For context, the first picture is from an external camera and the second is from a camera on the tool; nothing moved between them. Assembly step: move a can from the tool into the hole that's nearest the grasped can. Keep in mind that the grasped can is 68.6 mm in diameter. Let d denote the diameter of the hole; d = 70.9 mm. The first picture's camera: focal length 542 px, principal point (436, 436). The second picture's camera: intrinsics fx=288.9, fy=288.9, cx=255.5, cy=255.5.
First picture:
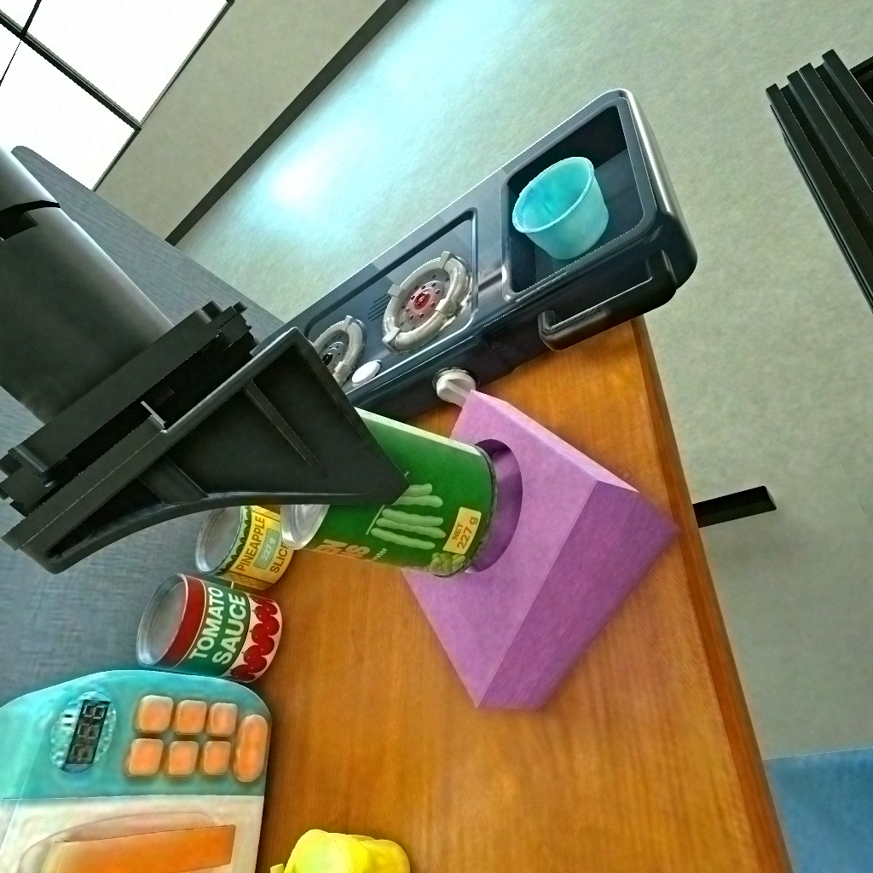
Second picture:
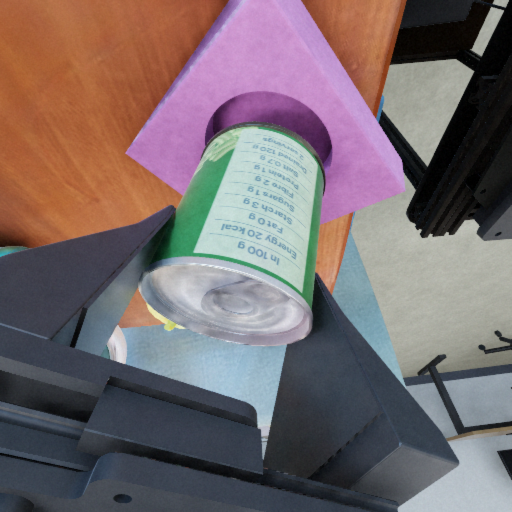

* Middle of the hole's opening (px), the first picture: (477, 504)
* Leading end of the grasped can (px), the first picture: (455, 509)
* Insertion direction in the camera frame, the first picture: [0.84, 0.24, 0.49]
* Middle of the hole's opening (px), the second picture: (266, 156)
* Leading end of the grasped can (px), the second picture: (261, 181)
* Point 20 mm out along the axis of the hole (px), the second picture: (260, 181)
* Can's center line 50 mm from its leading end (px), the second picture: (241, 253)
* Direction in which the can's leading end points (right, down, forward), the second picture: [0.20, -0.80, 0.56]
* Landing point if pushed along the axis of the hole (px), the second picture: (266, 164)
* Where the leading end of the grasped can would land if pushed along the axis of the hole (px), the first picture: (477, 514)
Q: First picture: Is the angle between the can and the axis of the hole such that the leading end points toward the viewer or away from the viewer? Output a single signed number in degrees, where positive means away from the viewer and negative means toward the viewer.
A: -1
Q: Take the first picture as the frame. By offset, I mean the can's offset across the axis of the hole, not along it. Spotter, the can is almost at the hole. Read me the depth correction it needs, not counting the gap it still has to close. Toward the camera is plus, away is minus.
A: -1.9 mm
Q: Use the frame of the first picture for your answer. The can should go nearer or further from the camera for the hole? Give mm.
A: Further, 1.9 mm.
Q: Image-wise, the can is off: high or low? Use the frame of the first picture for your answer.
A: Low
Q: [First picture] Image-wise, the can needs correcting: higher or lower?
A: Higher
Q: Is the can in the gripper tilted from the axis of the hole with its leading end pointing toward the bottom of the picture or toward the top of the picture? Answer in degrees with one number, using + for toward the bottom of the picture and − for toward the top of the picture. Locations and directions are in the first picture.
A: 2
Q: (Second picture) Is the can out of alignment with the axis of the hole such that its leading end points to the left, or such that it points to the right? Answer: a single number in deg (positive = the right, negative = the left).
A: 1
